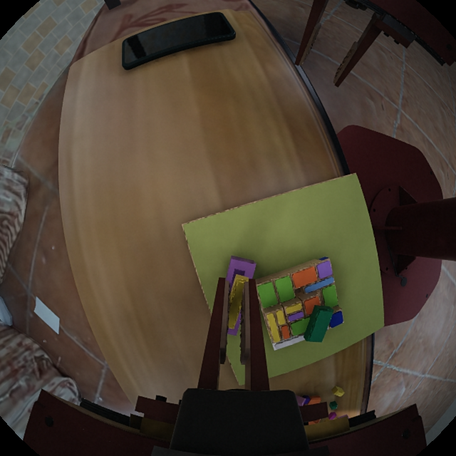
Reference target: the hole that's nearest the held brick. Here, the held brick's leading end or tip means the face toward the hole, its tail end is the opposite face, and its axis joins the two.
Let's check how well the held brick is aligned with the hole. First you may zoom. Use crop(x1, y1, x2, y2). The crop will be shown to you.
crop(180, 230, 280, 330)
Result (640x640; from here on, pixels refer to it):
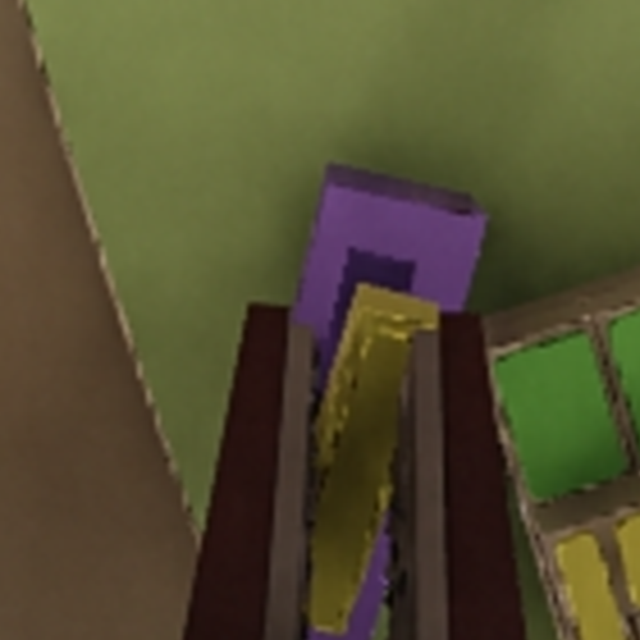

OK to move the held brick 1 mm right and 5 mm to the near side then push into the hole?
Not yet. That move goes the wrong way. Twist the held brick 3 deg counterclockwise, as seen from its tail end. Shift the held brick 1 mm right and 5 mm to the far side. Then slide it straight in.

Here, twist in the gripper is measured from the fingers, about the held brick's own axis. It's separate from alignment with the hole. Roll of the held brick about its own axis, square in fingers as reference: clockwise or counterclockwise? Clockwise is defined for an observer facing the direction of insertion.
clockwise
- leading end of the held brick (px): (351,444)
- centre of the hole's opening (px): (352,375)
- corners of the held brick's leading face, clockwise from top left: (358,282), (437,303), (343,592), (268,573)
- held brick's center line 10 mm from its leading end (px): (352,481)
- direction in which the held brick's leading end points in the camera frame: [0.02, 0.00, 1.00]
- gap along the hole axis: 43 mm
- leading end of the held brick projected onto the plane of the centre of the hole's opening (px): (346,336)
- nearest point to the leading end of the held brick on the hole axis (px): (359,493)
